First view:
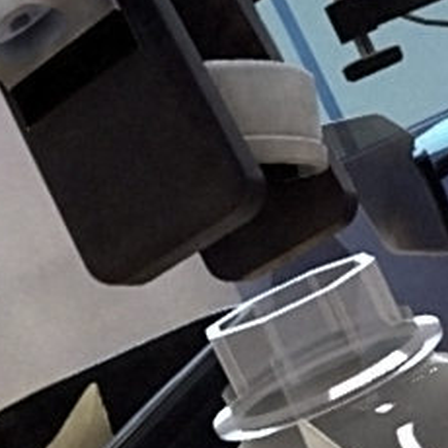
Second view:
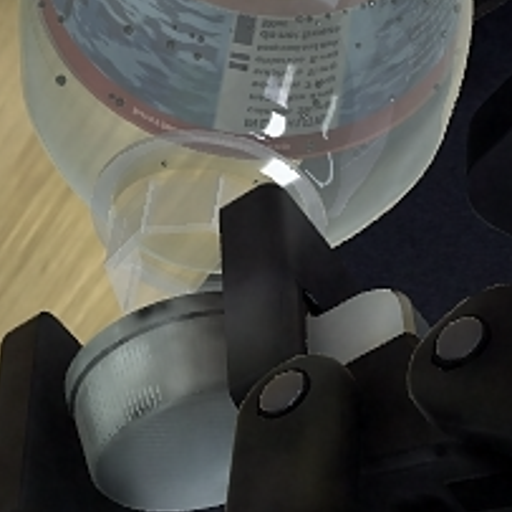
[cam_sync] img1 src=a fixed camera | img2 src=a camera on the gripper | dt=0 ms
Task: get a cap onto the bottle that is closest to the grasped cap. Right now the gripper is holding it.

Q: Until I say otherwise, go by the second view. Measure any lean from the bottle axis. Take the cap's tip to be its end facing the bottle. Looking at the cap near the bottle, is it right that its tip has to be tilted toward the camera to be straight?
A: No
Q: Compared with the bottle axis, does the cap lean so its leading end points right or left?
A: left
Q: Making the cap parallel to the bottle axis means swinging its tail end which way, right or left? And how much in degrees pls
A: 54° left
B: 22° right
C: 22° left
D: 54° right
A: C
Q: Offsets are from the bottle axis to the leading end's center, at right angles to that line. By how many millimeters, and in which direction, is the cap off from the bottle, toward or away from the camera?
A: 5.2 mm toward the camera
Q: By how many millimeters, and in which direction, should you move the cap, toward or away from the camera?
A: 5.2 mm away from the camera
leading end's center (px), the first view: (212, 178)
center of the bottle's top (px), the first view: (288, 294)
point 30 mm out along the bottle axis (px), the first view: (178, 72)
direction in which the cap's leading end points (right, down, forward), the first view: [0.09, 0.98, 0.16]
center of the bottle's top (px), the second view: (196, 285)
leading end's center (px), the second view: (185, 364)
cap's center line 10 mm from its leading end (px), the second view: (205, 437)
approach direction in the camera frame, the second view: [0.13, -0.78, 0.61]
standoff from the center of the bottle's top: 16.6 mm
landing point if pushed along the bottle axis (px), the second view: (204, 259)
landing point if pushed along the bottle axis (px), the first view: (271, 296)
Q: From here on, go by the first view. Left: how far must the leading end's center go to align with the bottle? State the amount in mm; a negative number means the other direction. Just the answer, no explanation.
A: -2.0
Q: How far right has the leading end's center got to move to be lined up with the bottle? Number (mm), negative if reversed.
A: 2.0
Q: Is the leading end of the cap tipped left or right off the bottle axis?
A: left
